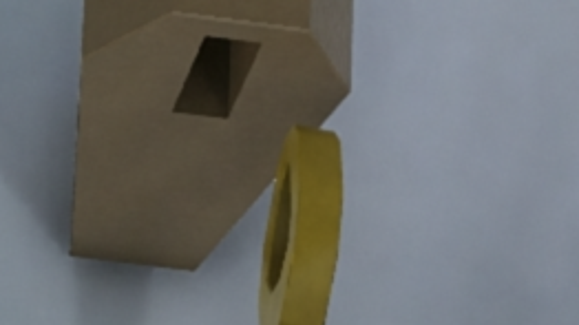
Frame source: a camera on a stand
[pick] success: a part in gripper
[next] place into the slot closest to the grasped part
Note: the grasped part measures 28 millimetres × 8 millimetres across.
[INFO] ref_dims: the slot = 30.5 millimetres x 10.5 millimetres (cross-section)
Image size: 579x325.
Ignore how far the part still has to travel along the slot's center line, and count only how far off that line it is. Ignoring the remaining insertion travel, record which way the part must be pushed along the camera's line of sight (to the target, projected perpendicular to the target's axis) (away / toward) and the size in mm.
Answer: Toward, 2 mm

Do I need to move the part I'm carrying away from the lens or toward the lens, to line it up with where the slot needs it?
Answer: I need to move it toward the lens.

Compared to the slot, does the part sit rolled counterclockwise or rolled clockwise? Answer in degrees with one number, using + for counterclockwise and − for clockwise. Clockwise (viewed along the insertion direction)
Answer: -1

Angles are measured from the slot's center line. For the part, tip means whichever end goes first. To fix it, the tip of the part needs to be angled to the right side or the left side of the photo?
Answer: It needs to be angled to the left side.

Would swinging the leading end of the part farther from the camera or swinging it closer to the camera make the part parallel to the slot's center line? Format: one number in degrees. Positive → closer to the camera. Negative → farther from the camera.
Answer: -1
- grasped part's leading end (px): (310,134)
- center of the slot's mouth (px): (216,77)
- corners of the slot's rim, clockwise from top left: (204,35), (262,43), (227,118), (171,111)
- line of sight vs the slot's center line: 62°
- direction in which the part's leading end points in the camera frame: [0.08, -0.88, 0.47]
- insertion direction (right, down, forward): [0.03, -0.87, 0.49]
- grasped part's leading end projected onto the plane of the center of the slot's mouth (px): (312,86)
